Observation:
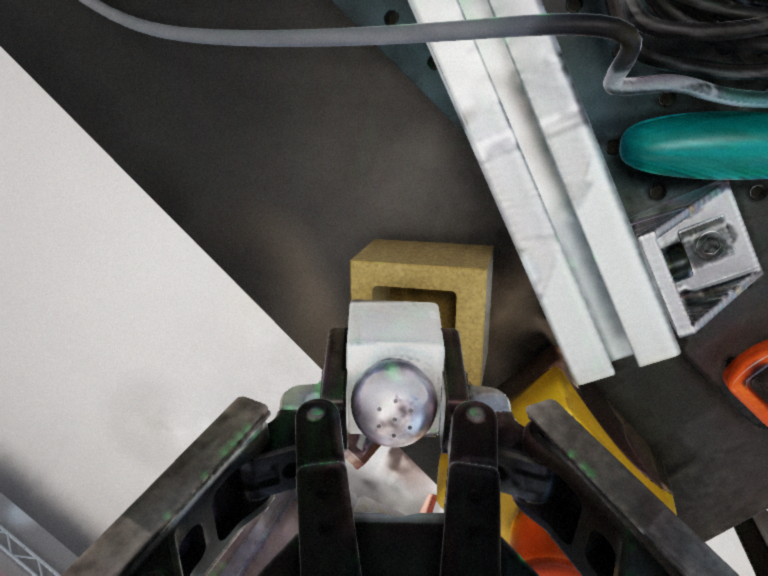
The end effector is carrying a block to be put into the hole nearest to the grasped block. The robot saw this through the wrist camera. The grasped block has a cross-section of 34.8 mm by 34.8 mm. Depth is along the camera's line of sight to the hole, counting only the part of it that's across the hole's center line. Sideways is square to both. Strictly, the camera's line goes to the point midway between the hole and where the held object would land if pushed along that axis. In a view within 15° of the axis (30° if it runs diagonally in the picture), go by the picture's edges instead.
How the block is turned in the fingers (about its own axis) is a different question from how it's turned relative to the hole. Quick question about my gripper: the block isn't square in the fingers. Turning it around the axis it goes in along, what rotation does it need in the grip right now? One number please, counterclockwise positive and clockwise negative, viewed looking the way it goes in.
2°

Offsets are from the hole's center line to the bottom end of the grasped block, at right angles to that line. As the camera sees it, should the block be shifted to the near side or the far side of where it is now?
the near side

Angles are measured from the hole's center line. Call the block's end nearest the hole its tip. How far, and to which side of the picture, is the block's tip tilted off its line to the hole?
8° to the left

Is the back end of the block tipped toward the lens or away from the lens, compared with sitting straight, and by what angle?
Toward the lens, 13°

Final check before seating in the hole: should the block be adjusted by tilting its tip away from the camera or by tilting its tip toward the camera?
It should be adjusted by tilting its tip 13° toward the camera.

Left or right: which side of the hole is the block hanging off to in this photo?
left
